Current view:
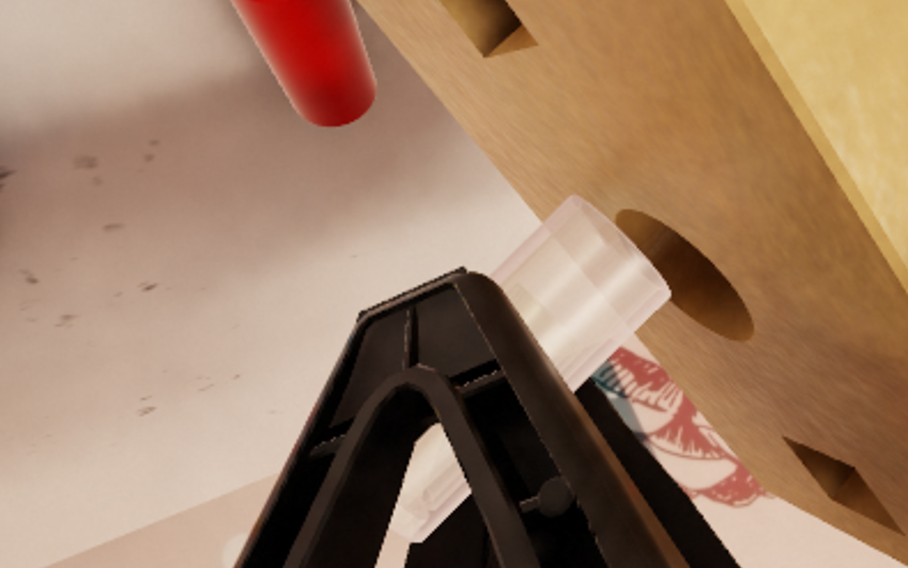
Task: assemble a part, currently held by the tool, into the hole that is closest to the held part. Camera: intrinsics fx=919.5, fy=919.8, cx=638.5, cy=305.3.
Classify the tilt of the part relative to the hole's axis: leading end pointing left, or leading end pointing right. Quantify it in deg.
1 deg right
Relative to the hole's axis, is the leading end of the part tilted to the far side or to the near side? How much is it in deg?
9 deg to the near side
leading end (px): [621, 245]
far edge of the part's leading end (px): [617, 253]
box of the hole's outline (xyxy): [615, 209, 754, 341]
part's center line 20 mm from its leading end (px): [486, 378]
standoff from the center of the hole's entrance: 1.7 mm
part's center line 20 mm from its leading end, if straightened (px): [489, 380]
